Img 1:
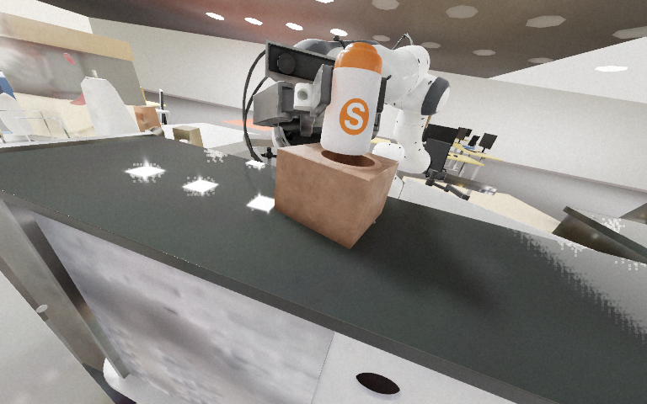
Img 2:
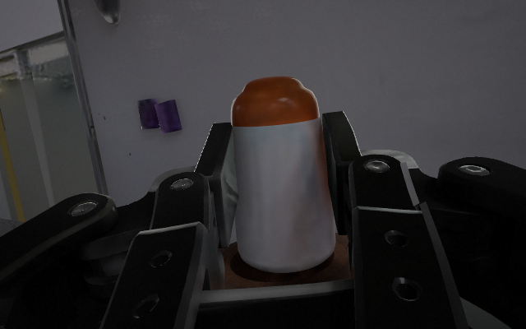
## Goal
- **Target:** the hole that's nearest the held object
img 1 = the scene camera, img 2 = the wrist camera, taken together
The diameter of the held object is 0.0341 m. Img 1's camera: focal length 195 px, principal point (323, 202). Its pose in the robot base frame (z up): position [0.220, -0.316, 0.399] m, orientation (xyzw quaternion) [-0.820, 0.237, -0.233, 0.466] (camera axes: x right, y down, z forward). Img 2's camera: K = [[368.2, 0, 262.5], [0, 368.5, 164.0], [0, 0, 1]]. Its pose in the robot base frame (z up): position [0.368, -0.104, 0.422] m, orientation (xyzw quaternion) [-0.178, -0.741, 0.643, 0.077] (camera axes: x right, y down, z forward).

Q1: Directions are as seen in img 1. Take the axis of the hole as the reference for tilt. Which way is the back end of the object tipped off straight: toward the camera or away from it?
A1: The back end is tipped away from the camera.
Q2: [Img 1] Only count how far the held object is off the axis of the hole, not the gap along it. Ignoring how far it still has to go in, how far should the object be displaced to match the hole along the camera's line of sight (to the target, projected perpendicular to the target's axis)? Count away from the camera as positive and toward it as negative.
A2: -3.3 mm
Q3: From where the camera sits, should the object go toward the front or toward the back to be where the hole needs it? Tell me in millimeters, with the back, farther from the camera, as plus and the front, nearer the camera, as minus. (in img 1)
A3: -3.3 mm
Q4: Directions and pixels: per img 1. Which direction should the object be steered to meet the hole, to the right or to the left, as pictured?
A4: It should be steered to the right.
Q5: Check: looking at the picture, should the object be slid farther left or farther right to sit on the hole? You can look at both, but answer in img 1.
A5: Farther right
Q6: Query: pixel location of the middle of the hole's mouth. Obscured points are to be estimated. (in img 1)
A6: (347, 157)
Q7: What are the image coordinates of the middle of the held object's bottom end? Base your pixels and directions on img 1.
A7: (343, 150)
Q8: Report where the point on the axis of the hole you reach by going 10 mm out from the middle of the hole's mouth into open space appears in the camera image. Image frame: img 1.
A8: (351, 142)
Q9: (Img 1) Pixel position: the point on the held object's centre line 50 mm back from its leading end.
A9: (358, 66)
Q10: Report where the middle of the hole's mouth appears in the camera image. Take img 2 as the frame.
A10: (281, 256)
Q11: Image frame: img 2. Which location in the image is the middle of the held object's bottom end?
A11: (287, 252)
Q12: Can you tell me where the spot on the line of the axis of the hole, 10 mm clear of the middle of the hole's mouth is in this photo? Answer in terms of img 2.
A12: (278, 230)
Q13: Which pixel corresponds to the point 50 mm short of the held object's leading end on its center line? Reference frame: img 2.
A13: (274, 110)
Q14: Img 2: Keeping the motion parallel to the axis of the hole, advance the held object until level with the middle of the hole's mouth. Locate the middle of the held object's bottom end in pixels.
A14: (288, 261)
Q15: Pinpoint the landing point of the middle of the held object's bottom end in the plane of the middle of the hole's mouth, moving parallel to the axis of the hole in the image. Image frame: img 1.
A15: (342, 155)
